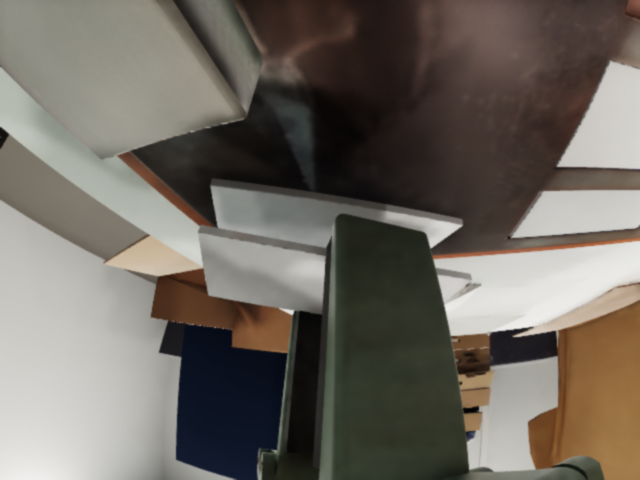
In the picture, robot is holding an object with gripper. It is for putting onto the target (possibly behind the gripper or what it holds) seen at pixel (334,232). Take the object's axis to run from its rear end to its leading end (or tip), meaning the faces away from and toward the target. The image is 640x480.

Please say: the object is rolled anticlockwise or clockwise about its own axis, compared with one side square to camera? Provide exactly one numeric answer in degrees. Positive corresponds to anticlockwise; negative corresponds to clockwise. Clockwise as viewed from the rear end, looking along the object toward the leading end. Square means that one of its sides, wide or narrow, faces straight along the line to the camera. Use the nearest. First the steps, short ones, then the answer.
Across its leading end, its midline runs from [205, 262] to [439, 299]
Square to the camera, that would run from [212, 279] to [452, 285]
So it's rolled about 15° clockwise
Final answer: -15

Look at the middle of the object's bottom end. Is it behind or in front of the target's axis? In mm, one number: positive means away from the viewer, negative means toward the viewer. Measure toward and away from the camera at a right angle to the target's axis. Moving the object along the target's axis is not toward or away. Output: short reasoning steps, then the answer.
Leading end at [332, 285], target at [334, 232]
Gap along the axis ≈ 17.5 mm
Pushed straight on, it lands at [333, 231]
Its miss has a component of 0.9 px toward the viewer
Scale that way ≈ 1.36 px/mm
Offset = 0.9 / 1.36 = 0.7 mm
Final answer: -0.7

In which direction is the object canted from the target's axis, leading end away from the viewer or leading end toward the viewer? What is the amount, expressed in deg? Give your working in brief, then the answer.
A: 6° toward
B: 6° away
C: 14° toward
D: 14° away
If it were straight, the object would be seen about 75° from end-on
It's seen about 61° from end-on
Its rear end leans 75 - 61 = 14° toward the viewer, so its leading end points away from the viewer
Final answer: D

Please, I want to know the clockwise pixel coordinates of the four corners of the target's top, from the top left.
[208, 184], [464, 225], [411, 262], [219, 239]

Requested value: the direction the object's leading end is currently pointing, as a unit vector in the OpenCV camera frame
[0.04, -0.80, 0.60]

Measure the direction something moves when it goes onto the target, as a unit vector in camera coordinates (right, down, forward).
[0.04, -0.91, 0.41]

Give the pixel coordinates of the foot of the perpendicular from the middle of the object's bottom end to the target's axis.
[332, 285]
